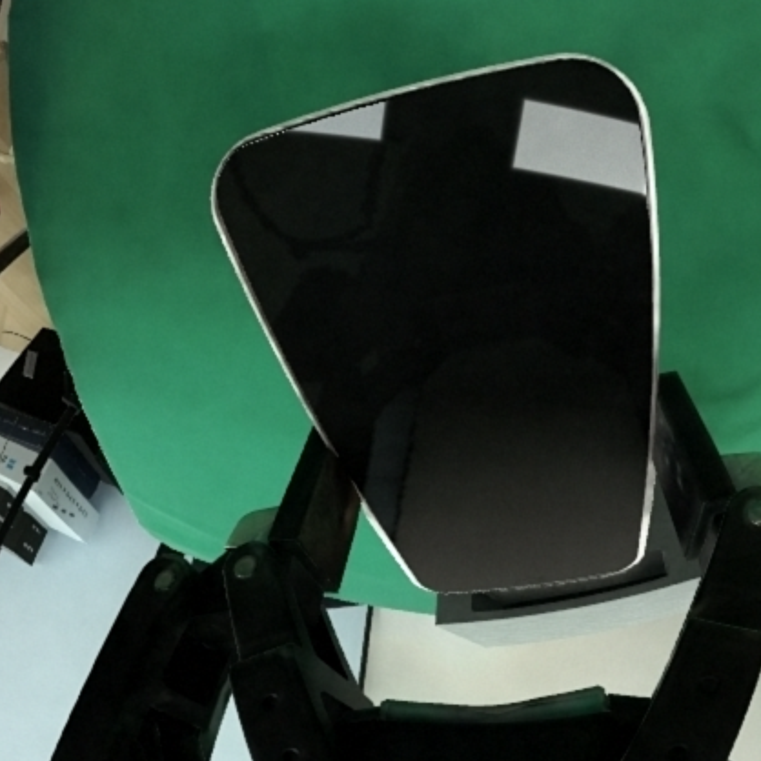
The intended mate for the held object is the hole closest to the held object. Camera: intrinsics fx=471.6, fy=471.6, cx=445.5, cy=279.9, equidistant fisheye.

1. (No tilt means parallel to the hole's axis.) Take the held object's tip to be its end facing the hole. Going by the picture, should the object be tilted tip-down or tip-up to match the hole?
tip-up
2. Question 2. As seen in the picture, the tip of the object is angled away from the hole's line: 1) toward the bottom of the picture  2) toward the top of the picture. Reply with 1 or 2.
1
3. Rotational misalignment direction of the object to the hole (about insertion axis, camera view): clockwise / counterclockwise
counterclockwise
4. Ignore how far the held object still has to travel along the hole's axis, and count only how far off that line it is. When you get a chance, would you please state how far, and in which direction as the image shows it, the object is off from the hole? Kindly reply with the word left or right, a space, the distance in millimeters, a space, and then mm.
left 8 mm
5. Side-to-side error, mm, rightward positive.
-8 mm
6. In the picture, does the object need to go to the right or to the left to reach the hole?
It needs to go to the right.
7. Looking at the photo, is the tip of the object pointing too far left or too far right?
It's pointing too far left.
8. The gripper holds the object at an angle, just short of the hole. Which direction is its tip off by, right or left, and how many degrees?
Left, 11.3 degrees
